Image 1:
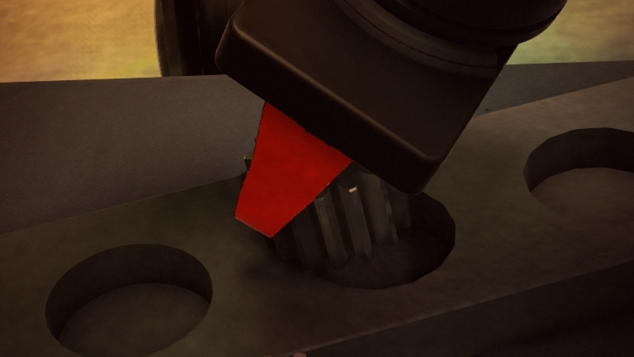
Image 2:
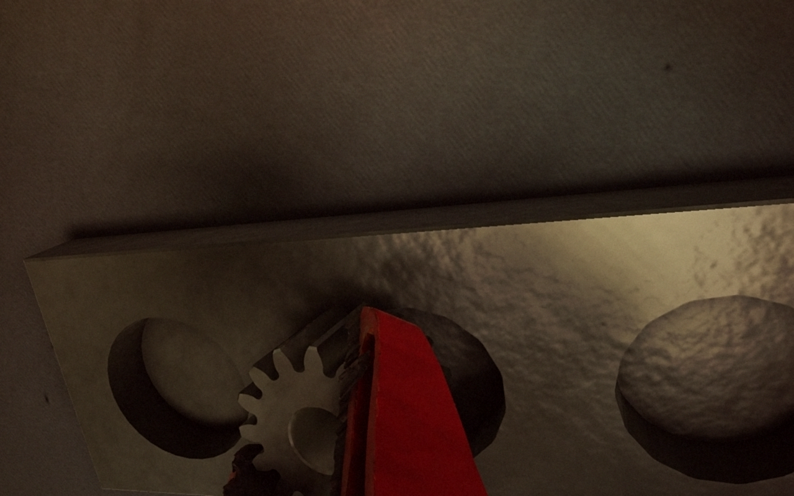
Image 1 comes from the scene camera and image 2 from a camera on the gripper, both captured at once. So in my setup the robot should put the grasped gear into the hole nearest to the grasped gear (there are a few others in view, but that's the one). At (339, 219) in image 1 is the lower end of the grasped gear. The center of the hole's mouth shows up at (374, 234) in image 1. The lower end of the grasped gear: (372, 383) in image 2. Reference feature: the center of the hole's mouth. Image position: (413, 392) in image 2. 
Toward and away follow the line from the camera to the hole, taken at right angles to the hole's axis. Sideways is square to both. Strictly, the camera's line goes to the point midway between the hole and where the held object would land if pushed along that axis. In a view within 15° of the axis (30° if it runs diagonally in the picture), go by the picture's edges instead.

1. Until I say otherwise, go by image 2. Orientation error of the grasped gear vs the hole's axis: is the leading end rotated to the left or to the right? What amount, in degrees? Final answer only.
Right, 7°
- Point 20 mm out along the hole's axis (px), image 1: (370, 177)
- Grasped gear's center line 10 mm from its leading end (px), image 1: (332, 192)
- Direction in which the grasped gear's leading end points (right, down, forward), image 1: [0.21, 0.77, 0.60]
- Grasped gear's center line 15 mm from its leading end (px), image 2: (343, 415)
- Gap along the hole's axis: 4 mm
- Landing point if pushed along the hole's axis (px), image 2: (377, 374)
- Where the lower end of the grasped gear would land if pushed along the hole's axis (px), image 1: (340, 231)
